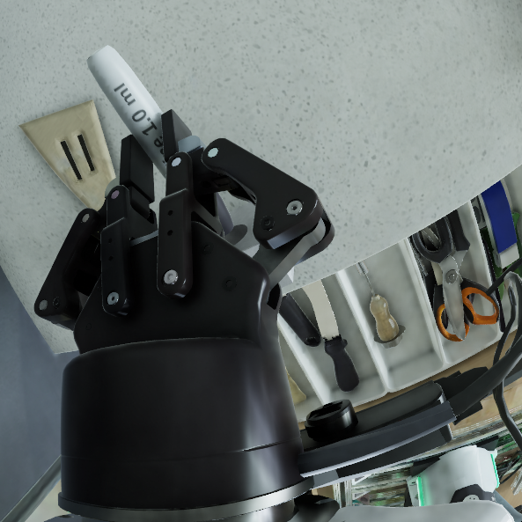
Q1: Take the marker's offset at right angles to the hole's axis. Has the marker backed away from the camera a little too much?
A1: No
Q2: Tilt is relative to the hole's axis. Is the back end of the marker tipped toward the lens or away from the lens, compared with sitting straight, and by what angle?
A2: Toward the lens, 9°
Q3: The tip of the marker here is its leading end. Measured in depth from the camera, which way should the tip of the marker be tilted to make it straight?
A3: Toward the camera
